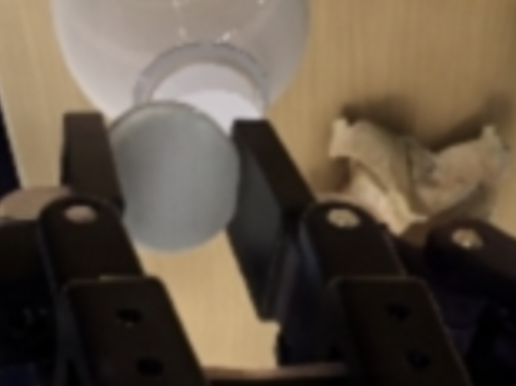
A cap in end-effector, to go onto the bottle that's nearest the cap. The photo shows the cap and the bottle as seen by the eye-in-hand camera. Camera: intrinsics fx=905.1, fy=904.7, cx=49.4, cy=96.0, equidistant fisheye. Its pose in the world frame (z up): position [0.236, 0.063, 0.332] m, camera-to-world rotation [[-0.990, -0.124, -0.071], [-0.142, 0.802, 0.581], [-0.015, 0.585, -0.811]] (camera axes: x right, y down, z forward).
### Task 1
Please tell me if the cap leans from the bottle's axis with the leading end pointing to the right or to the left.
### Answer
left
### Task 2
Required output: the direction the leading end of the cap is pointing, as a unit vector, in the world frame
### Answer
[-0.02, 0.52, -0.86]
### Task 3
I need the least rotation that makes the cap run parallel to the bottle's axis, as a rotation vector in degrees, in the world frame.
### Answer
[-31, -1, 0]
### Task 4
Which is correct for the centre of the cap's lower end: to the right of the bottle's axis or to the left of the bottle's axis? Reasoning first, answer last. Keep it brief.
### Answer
Leading end at (162, 172), bottle at (207, 135)
Gap along the axis ≈ 8.3 mm
Pushed straight on, it lands at (159, 145)
Its miss has a component of 49.5 px to the left
Scale that way ≈ 5.0 px/mm
Offset = 49.5 / 5.0 = 9.9 mm
Answer: left
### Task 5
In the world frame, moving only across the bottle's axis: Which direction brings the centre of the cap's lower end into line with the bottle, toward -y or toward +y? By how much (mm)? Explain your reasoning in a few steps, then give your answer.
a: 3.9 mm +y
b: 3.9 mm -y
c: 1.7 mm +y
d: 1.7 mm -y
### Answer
Move to the right ≈ 9.9 mm, along [-0.94, -0.35, 0.00]
Move away from the viewer ≈ -0.5 mm, along [-0.35, 0.94, 0.00]
y: 9.9 × -0.35 + -0.5 × 0.94 = -3.9 mm
Answer: b
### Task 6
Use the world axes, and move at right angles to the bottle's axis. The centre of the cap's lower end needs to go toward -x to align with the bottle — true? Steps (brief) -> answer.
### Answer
Move to the right ≈ 9.9 mm, along [-0.94, -0.35, 0.00]
Move away from the viewer ≈ -0.5 mm, along [-0.35, 0.94, 0.00]
x: 9.9 × -0.94 + -0.5 × -0.35 = -9.1 mm
Answer: yes
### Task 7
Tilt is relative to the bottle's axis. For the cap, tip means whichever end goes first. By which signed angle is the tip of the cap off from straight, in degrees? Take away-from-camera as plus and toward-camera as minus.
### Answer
+30°
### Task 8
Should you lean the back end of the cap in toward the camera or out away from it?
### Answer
away
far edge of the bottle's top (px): (213, 177)
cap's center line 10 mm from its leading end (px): (171, 181)
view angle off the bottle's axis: 39°
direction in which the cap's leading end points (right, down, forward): [-0.04, -0.08, 1.00]
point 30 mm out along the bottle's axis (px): (227, 242)
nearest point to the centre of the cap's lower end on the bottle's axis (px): (212, 162)
